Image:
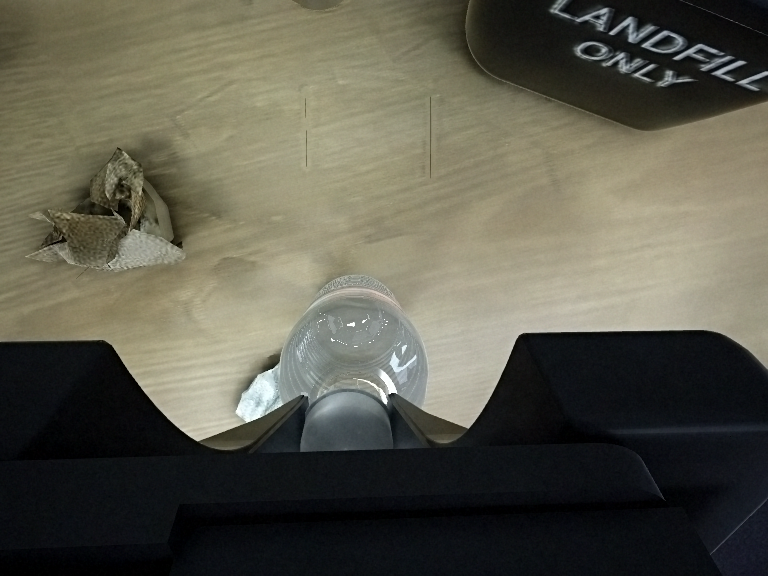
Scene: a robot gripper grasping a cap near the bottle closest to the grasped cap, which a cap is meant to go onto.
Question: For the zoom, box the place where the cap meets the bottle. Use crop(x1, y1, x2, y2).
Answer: crop(300, 370, 450, 520)
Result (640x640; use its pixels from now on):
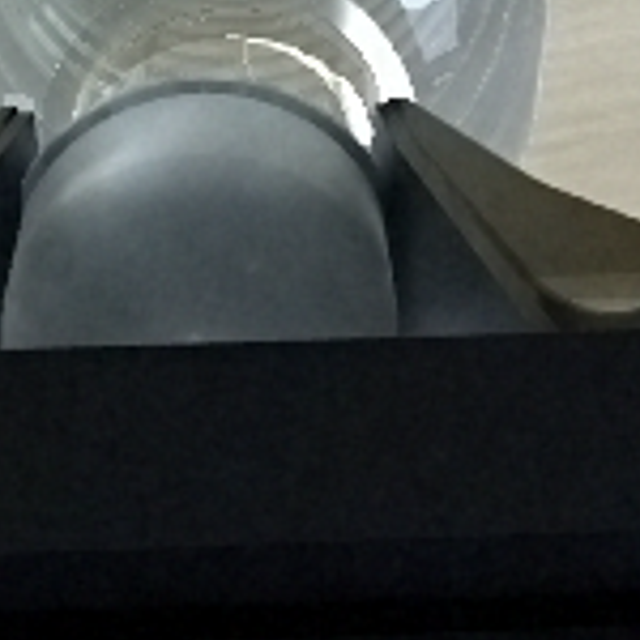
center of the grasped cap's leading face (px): [203, 262]
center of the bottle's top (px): [229, 203]
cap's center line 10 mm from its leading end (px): [200, 332]
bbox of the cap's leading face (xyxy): [2, 71, 402, 446]
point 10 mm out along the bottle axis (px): [228, 260]
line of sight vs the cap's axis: 26.7 degrees
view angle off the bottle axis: 22.0 degrees
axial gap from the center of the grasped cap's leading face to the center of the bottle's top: 5 mm
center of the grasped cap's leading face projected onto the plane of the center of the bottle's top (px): [205, 235]
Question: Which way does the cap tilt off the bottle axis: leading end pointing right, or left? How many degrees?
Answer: 0.0 degrees
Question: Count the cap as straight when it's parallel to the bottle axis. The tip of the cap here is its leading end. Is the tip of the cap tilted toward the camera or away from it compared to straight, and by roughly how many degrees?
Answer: Toward the camera, 3.1°
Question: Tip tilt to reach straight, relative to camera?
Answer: 3.1° away from the camera.
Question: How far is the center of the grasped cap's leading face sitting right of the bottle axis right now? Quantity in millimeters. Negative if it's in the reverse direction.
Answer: -2
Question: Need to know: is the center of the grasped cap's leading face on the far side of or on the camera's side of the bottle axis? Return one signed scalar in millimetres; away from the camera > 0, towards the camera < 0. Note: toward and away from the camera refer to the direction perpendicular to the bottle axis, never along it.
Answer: 2
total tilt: 3.1 degrees
